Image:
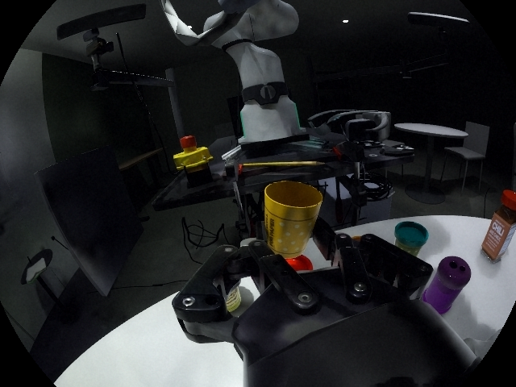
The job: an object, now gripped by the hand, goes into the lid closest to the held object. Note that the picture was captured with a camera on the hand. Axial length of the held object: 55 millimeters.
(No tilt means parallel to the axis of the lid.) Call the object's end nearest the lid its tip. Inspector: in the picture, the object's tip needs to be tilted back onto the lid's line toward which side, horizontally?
Right

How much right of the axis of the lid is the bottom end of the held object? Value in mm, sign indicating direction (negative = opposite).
-1.0

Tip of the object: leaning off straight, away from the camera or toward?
Away

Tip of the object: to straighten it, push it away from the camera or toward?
Toward

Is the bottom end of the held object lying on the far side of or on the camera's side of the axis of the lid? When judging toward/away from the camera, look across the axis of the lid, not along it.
Camera's side

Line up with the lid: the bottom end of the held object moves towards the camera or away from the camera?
Away

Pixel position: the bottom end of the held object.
(285, 245)

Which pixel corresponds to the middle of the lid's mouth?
(289, 268)

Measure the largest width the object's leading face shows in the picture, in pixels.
40 px

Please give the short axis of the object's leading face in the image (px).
26 px

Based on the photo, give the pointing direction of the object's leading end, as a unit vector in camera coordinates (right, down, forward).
[-0.05, 0.89, 0.45]

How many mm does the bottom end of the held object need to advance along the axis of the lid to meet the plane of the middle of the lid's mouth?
37.8 mm

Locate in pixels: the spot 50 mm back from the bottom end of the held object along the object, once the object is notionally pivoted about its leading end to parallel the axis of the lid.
(279, 197)

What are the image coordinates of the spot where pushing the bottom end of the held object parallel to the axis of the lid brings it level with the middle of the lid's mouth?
(288, 272)
